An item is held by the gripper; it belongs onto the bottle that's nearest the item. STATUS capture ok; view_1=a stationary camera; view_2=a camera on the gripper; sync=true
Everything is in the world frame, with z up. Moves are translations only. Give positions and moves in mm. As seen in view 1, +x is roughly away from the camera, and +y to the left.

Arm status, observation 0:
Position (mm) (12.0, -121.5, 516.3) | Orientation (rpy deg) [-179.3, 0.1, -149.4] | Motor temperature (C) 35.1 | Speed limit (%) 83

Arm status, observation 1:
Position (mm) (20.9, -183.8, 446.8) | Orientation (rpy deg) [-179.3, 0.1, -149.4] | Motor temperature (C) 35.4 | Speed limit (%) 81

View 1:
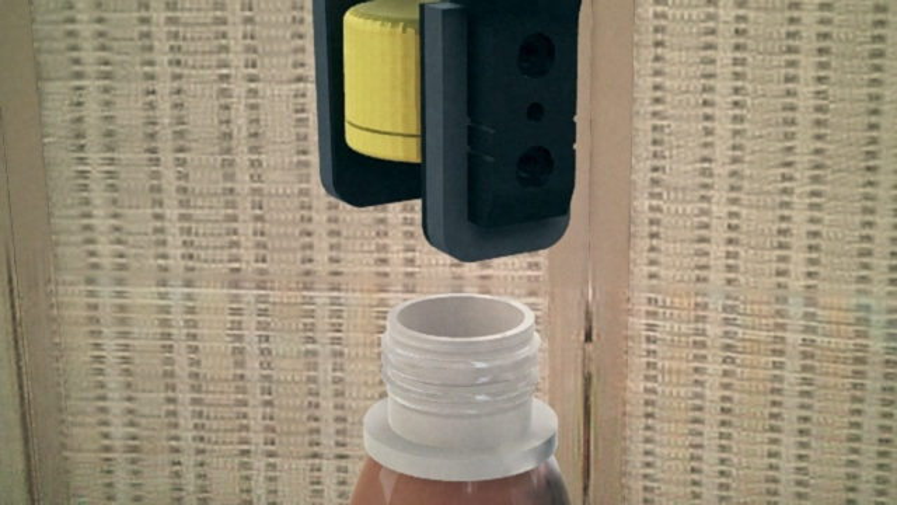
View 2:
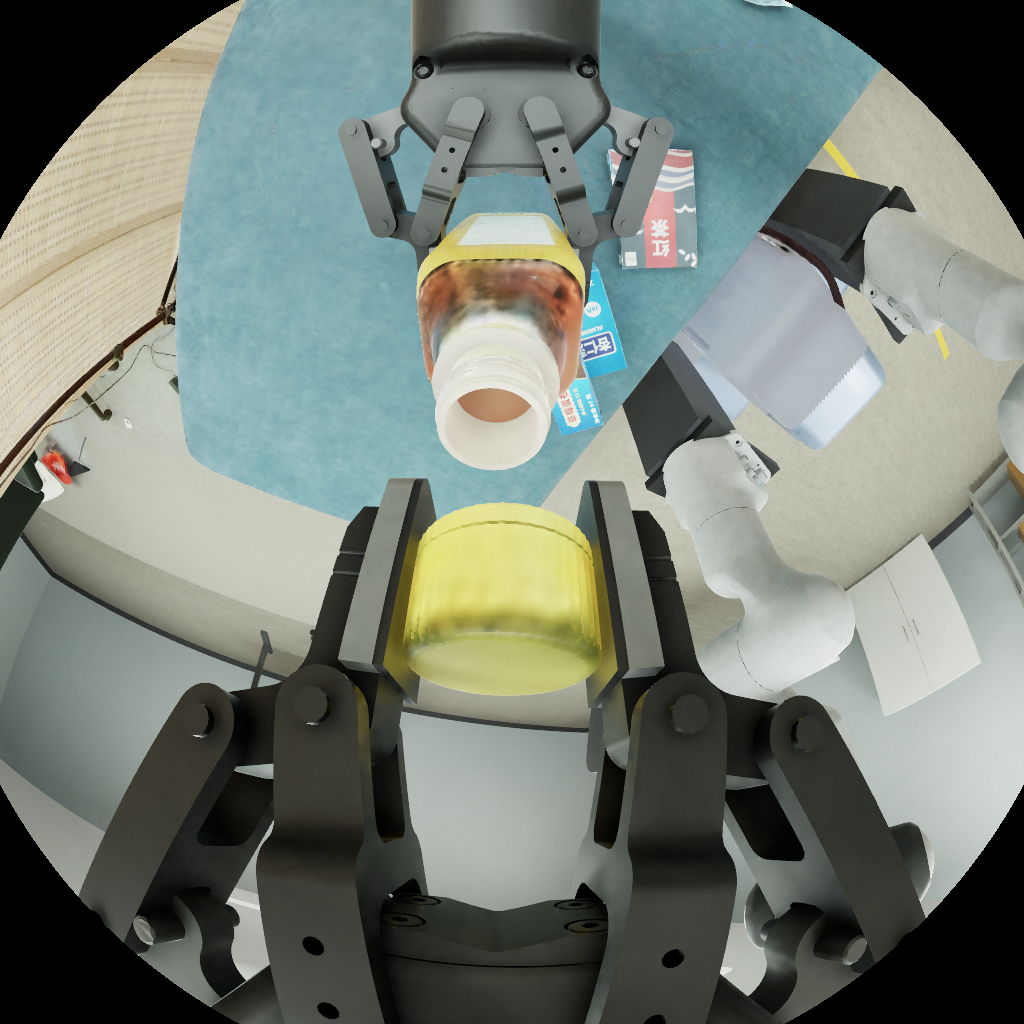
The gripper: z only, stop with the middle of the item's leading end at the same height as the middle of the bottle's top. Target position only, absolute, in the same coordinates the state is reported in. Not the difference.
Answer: (20.9, -183.8, 415.7)
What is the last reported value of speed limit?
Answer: 81%
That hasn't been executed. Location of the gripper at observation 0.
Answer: (12.0, -121.5, 516.3)
